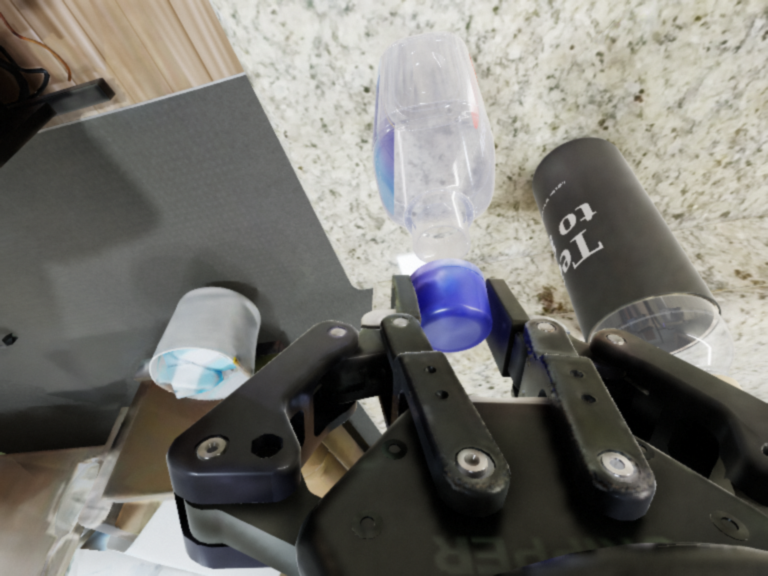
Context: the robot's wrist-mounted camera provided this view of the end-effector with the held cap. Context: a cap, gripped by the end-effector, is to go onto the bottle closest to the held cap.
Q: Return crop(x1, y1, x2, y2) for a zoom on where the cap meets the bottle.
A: crop(350, 190, 510, 350)
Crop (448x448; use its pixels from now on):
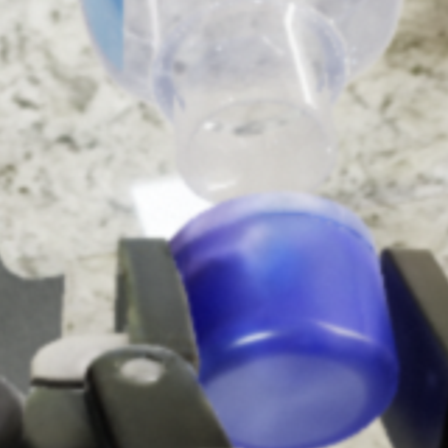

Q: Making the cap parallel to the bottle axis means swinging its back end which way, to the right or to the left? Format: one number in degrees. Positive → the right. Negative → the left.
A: -1

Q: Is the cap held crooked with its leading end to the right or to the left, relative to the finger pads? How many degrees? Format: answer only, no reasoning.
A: 0 deg

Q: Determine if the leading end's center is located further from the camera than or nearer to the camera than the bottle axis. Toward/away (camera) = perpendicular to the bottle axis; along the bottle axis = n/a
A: nearer

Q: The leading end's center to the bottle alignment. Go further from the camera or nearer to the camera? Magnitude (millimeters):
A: further, 2 mm
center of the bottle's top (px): (256, 155)
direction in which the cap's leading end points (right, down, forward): [-0.01, -0.76, 0.65]
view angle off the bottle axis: 43 deg
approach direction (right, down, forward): [0.02, -0.75, 0.66]
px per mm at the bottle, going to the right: 6.5
